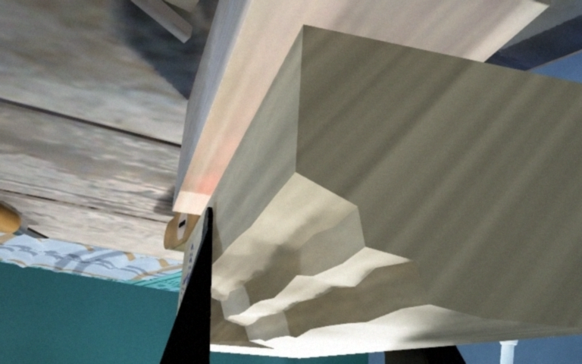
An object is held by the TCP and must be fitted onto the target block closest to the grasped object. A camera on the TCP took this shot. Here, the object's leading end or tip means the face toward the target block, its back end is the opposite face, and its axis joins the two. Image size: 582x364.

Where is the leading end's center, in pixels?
(304, 197)
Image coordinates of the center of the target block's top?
(286, 150)
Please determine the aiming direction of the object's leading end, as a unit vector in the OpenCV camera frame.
[0.06, -0.95, 0.32]
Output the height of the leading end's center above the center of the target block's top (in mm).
10.2 mm
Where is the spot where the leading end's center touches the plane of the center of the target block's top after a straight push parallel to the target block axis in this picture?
(308, 141)
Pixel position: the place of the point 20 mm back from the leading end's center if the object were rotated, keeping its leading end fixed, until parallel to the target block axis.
(296, 317)
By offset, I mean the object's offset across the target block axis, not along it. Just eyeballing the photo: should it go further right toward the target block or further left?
It should go further left.
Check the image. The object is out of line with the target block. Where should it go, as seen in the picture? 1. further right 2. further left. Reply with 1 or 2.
2
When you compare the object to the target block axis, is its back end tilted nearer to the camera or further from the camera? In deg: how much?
0°
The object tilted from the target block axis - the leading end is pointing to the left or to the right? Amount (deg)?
0°
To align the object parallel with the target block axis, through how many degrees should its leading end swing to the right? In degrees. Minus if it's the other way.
0
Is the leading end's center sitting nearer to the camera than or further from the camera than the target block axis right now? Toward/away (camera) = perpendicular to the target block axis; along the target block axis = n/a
Nearer
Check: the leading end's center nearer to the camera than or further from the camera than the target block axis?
Nearer
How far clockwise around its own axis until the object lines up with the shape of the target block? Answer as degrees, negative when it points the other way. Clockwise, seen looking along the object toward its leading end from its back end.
0
